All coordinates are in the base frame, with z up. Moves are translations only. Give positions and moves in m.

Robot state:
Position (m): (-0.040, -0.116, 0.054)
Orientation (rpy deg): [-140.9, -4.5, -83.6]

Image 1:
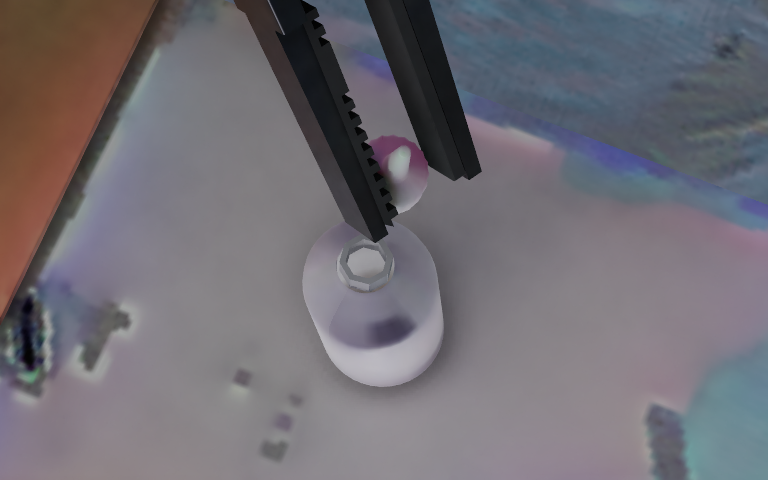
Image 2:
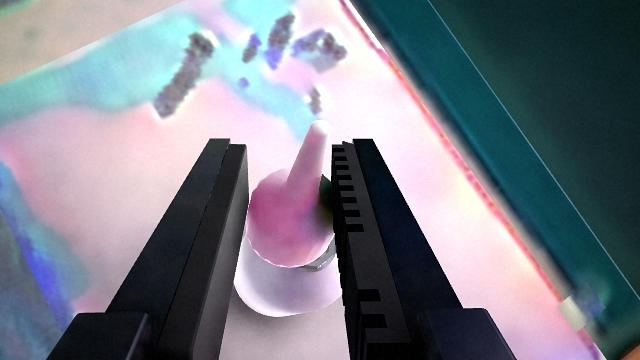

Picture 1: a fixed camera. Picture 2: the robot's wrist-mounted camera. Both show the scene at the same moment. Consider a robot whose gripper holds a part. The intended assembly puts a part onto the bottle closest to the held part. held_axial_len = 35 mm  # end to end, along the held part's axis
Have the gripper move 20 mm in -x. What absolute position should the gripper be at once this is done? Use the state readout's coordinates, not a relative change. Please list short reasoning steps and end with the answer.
Now at (-0.040, -0.116, 0.054)
Move by (-0.020, 0.000, 0.000)
x: -0.040 - 0.020 = -0.060
y: -0.116 + 0.000 = -0.116
z: 0.054 + 0.000 = 0.054
Answer: (-0.060, -0.116, 0.054)

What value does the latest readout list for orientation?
[-140.9, -4.5, -83.6]
